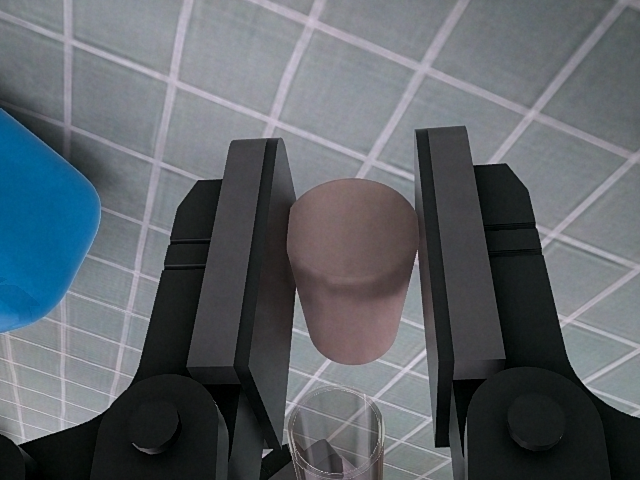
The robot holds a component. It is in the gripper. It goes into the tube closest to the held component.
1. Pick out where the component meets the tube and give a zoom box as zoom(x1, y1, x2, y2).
zoom(190, 90, 580, 480)
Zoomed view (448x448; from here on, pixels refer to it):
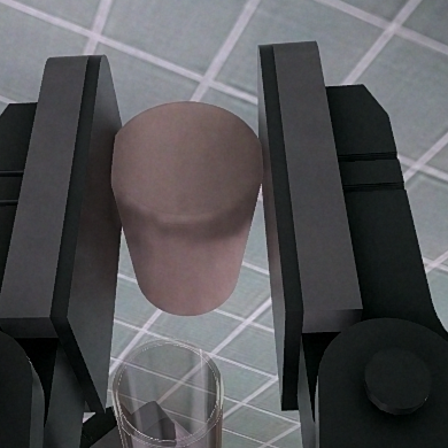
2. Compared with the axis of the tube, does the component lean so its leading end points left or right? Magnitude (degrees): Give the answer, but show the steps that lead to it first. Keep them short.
Leading end at (187, 272)
20 mm back along its center line: (185, 192)
If it were straight, that would be at (184, 194)
The difference has a component of 1.7 px right
At about 7.62 px/mm, that's 1.7 / 7.62 = 0.2 mm
Its tail end leans asin(0.2 / 20) = 1° that way, so its leading end points left
=> Left, 1°
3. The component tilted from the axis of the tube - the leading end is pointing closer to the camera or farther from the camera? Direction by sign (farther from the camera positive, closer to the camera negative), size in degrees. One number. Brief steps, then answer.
If it were straight, the component would be seen about 30° from end-on
It's seen about 31° from end-on
Its tail end leans 31 - 30 = 1° farther from the camera, so its leading end points closer to the camera
=> -1
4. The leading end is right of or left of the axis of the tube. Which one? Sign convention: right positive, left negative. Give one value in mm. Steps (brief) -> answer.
Leading end at (187, 272), tube at (167, 389)
Gap along the axis ≈ 23.7 mm
Pushed straight in, it lands at (189, 341)
Its miss has a component of 25.1 px right
Scale that way ≈ 5.82 px/mm
Offset = 25.1 / 5.82 = 4.3 mm
=> 4.3
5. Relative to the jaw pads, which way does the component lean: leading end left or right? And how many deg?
Left, 4°
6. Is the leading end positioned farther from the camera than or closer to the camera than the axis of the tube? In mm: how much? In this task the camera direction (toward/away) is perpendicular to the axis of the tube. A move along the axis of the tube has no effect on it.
Farther, 8.4 mm
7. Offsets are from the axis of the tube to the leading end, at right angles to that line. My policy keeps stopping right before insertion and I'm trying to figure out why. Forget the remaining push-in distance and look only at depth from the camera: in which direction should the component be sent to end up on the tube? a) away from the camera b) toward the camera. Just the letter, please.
b
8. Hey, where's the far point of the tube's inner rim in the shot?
(164, 342)
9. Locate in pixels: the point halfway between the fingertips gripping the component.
(186, 141)
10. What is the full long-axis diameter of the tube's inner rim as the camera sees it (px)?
100 px
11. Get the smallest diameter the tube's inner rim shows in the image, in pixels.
95 px
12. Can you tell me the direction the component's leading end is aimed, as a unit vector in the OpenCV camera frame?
[0.05, 0.63, 0.78]
